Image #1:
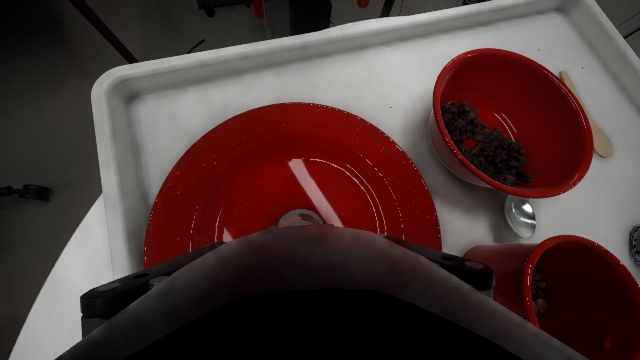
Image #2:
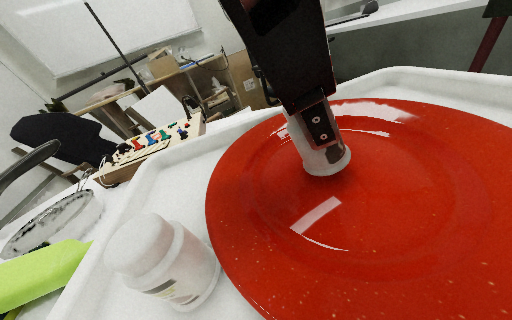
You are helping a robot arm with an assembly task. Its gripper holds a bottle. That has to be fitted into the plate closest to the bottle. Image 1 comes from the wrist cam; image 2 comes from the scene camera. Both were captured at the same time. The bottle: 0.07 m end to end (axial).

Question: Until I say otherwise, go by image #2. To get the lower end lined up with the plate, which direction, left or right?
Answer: right
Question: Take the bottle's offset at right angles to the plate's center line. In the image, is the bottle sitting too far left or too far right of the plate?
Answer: Left
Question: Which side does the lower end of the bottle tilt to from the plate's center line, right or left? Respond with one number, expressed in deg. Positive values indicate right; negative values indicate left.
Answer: 16
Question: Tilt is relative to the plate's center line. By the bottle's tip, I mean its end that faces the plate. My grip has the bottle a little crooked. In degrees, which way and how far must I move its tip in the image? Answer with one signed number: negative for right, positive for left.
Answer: 16°
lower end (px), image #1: (300, 233)
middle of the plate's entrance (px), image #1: (302, 230)
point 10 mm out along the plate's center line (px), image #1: (303, 229)
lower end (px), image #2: (325, 159)
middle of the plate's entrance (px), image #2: (329, 164)
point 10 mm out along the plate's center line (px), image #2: (329, 156)
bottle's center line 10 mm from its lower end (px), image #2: (322, 152)
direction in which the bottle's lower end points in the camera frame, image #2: [0.53, 0.68, 0.51]
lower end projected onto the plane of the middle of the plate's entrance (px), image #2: (325, 163)
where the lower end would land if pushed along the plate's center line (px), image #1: (300, 234)
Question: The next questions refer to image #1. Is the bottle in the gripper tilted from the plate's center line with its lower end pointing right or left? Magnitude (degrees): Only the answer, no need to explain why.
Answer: 0°
